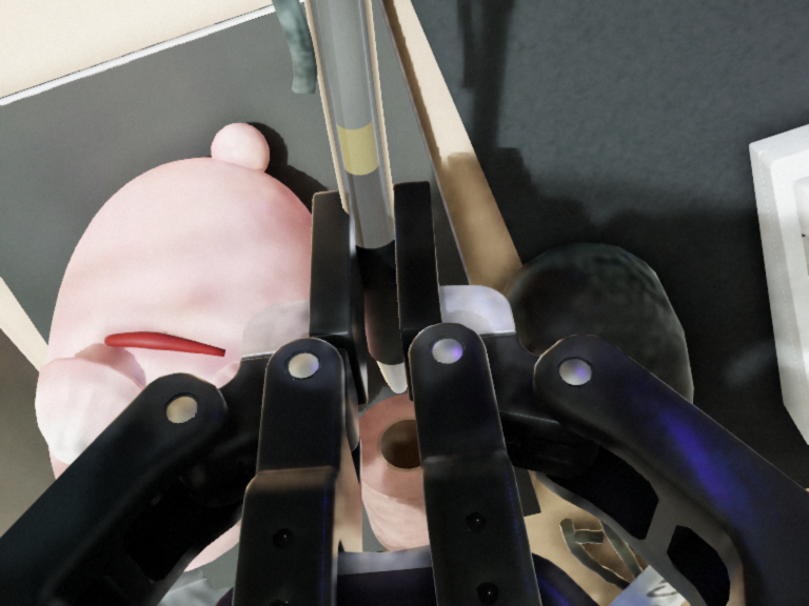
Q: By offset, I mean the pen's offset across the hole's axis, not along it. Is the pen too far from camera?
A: No

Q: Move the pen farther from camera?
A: Yes

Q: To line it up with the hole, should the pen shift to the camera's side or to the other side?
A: the other side
